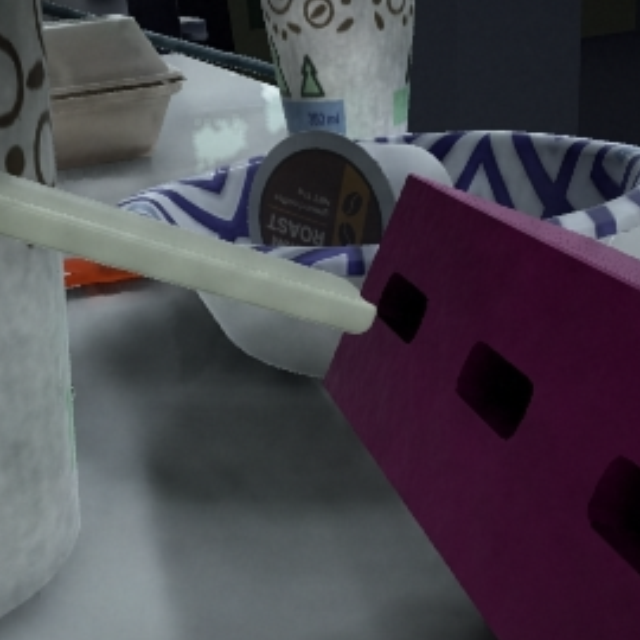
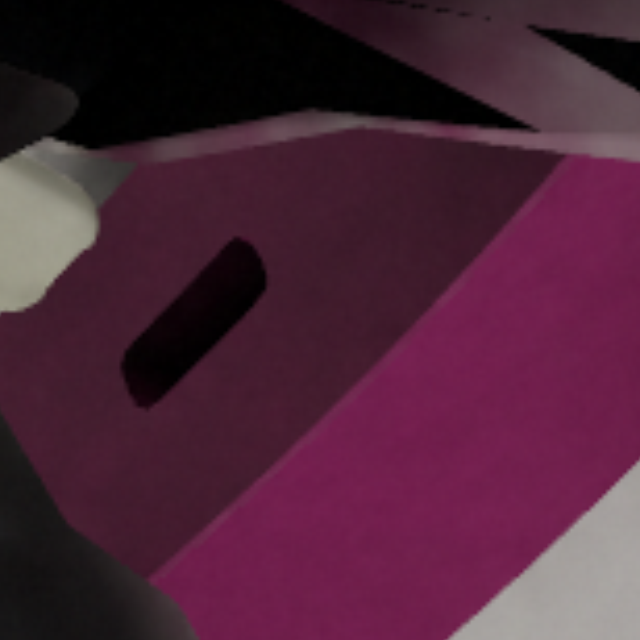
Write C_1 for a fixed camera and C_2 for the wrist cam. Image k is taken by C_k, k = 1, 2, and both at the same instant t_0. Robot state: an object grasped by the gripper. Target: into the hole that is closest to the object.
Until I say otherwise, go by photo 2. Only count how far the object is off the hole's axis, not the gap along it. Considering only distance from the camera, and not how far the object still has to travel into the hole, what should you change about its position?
Move it farther from the camera

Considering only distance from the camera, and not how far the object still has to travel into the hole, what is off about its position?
It is too close to the camera
